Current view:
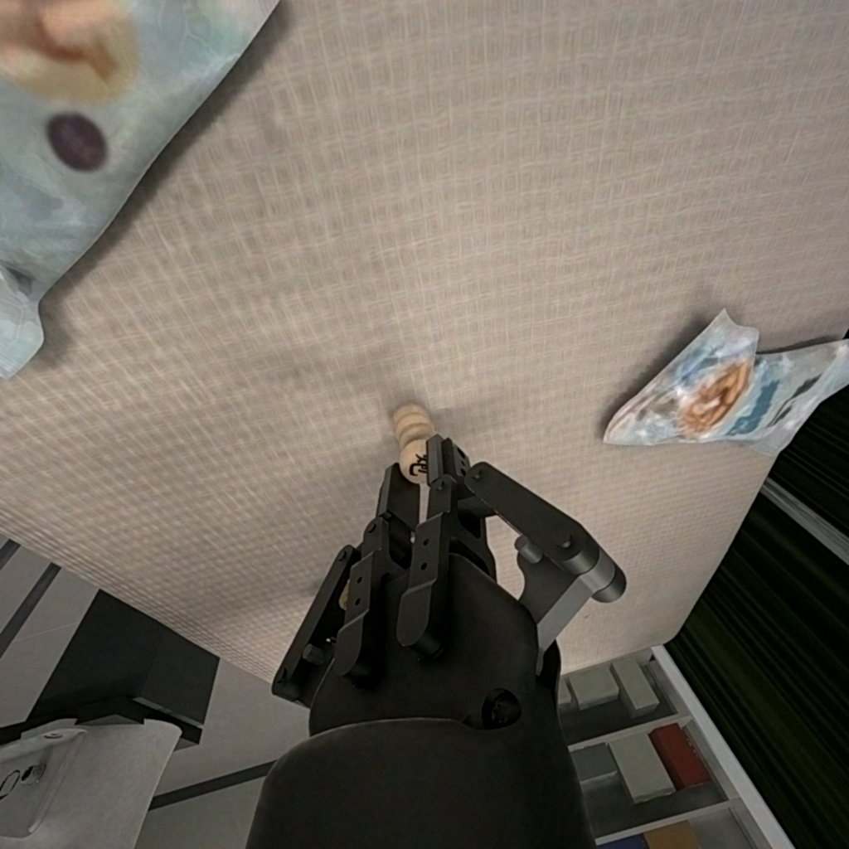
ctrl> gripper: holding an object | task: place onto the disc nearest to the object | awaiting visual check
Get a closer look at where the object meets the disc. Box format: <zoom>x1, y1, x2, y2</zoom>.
<zoom>370, 400, 470, 500</zoom>
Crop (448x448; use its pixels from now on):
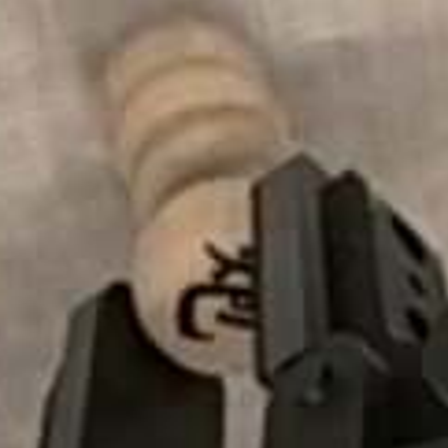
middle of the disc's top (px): (231, 223)
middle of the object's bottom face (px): (237, 254)
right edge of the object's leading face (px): (328, 241)
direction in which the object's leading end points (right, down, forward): [0.07, -0.47, 0.88]
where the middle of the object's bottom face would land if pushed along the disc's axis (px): (219, 185)
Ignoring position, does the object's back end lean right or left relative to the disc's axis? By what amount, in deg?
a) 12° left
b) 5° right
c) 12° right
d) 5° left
a
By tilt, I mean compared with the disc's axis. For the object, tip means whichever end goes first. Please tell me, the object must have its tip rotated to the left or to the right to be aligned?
To the left.
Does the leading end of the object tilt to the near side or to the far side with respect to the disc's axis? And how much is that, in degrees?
far side, 13°
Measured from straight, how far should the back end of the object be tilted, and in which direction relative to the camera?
13°, away from the camera
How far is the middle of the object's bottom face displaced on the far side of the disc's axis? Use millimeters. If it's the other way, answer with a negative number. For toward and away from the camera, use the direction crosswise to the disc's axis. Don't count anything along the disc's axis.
-7.1
